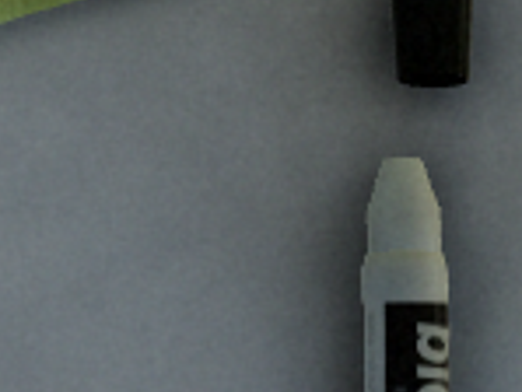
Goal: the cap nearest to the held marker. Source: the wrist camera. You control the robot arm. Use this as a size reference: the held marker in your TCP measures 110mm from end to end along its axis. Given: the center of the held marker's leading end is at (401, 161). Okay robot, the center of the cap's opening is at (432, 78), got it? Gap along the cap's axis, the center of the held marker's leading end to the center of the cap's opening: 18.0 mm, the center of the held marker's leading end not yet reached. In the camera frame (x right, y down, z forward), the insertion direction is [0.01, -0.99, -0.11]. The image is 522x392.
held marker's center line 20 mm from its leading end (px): (404, 260)
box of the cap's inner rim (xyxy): [397, 70, 467, 86]
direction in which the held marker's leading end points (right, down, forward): [-0.01, -1.00, -0.02]
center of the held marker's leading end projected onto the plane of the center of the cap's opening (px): (401, 74)
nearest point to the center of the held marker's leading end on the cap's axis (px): (433, 164)
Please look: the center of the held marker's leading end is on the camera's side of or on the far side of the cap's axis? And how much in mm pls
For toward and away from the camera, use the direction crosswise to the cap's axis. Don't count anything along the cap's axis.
Can't tell exactly from this view: probably between 11 mm to the camera's side and 3 mm to the far side. I'd look again from closer, or from another side.
